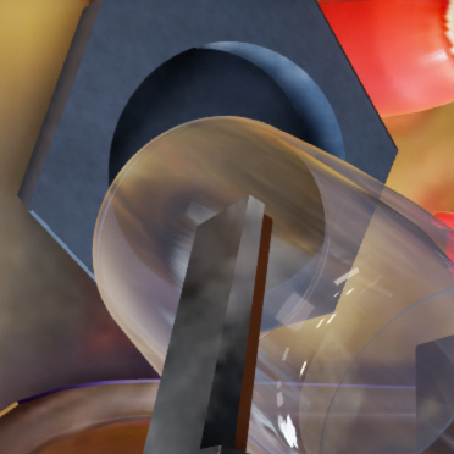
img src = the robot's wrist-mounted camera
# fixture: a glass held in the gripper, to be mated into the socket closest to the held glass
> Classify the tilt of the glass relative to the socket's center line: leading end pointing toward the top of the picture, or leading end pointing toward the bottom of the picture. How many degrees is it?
5.5° up

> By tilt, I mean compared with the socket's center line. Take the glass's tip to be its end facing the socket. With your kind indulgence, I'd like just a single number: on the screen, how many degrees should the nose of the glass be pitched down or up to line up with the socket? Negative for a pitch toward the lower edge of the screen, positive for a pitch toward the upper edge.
-5.5°

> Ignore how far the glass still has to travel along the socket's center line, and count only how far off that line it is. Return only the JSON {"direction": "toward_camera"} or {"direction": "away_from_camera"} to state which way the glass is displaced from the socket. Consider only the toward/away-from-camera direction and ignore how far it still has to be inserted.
{"direction": "toward_camera"}

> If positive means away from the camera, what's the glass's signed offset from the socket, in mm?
-0.8 mm

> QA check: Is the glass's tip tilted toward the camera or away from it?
The tip is tilted 3.8° toward the camera.

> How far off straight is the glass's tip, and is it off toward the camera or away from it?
3.8°, toward the camera
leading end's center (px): x=220, y=244
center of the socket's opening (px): x=237, y=176
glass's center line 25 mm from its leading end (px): x=254, y=270
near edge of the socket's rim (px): x=116, y=125
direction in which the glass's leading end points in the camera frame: [-0.48, -0.36, 0.80]
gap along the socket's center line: 7.9 mm
